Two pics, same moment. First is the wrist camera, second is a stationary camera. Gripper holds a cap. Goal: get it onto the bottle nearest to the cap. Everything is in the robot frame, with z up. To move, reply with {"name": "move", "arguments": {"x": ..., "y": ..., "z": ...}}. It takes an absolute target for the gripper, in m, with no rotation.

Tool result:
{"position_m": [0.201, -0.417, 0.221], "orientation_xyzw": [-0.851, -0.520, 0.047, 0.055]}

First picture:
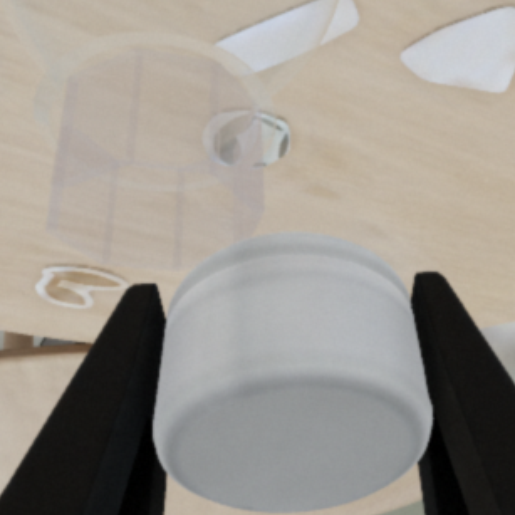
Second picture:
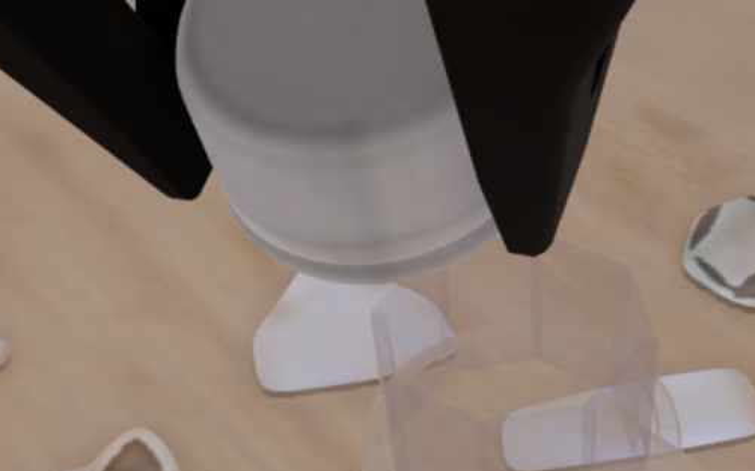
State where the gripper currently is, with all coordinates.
[0.201, -0.417, 0.221]
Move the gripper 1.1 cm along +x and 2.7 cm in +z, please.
{"name": "move", "arguments": {"x": 0.212, "y": -0.417, "z": 0.248}}
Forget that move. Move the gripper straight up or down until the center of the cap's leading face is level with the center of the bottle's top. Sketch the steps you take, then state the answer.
Now at [0.201, -0.417, 0.221]
Move by [0.000, 0.000, -0.006]
x: 0.201 + 0.000 = 0.201
y: -0.417 + 0.000 = -0.417
z: 0.221 - 0.006 = 0.215
=> {"name": "move", "arguments": {"x": 0.201, "y": -0.417, "z": 0.215}}
